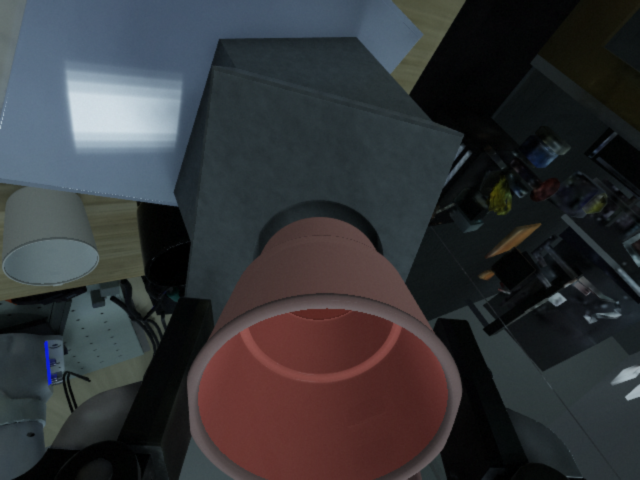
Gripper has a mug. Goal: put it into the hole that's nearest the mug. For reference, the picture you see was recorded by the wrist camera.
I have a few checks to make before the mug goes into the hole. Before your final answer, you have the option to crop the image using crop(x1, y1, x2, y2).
crop(150, 110, 520, 480)
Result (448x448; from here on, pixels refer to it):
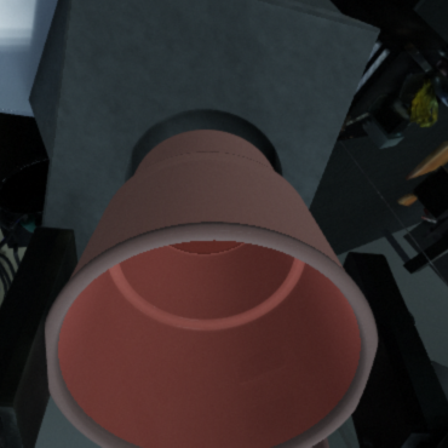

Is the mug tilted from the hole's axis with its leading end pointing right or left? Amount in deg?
1° left

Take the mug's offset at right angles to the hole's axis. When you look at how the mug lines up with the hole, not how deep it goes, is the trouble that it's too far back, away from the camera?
Yes

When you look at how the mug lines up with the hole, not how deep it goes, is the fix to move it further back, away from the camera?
No

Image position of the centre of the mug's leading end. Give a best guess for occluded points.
(204, 196)

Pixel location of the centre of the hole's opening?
(203, 184)

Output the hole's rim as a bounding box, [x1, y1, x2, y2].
[125, 109, 282, 249]

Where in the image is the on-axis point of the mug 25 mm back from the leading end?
(206, 241)

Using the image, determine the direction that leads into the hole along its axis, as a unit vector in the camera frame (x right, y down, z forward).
[-0.01, -0.41, 0.91]

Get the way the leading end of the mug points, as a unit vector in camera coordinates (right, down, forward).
[-0.02, -0.41, 0.91]

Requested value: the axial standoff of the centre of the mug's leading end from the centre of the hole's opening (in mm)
2.8

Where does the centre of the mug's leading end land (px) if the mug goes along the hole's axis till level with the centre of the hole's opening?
(204, 191)
